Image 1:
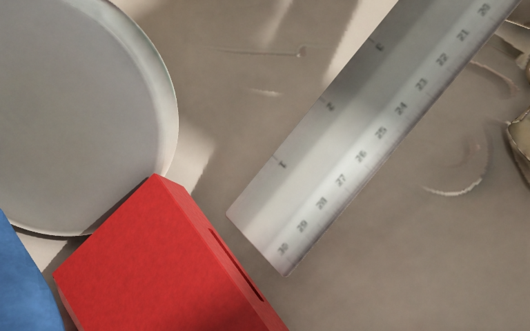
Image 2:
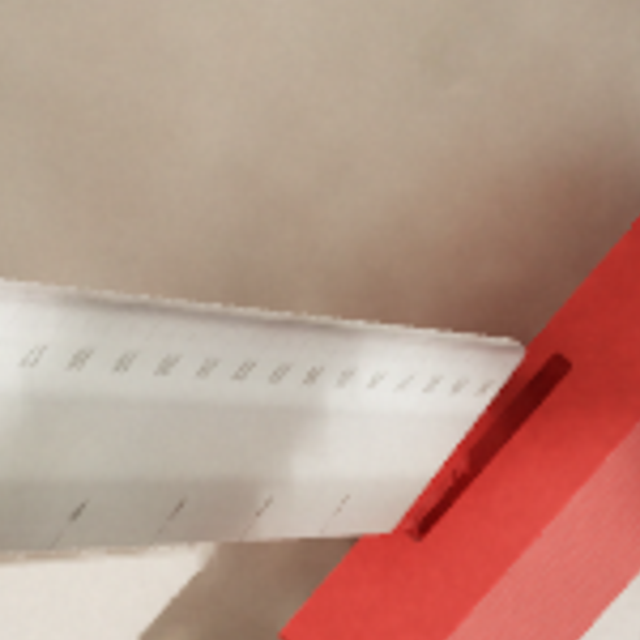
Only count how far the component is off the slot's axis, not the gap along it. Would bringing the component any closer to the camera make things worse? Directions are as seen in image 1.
No

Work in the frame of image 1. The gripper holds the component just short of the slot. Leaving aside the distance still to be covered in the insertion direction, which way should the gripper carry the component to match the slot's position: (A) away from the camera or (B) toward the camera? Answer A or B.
B

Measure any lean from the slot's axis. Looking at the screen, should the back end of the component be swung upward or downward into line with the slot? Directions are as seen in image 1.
downward

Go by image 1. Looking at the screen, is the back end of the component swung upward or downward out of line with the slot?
upward

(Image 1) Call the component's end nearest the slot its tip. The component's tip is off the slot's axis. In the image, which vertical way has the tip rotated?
Down
